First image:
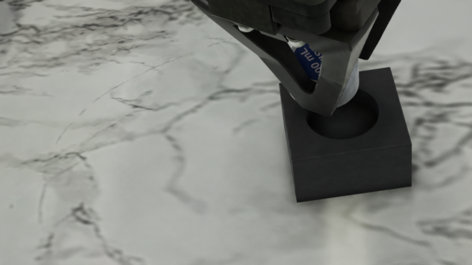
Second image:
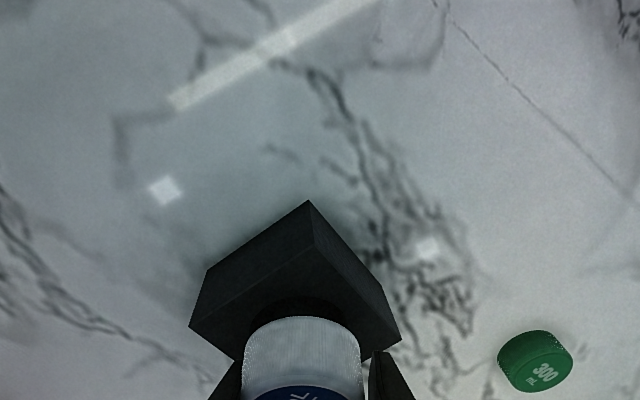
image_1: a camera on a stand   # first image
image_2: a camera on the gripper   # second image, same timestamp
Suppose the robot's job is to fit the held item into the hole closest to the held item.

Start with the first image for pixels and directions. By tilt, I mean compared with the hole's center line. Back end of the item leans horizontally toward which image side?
Right

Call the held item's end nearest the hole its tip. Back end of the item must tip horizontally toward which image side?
Left

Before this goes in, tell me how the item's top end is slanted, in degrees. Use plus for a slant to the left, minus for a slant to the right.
-2.2°

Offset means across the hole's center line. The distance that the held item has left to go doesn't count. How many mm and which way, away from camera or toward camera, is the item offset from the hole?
4.8 mm away from the camera.

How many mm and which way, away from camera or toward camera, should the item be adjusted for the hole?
4.8 mm toward the camera.

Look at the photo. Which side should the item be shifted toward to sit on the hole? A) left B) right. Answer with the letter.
B

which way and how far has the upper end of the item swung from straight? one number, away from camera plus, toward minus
-5.9°
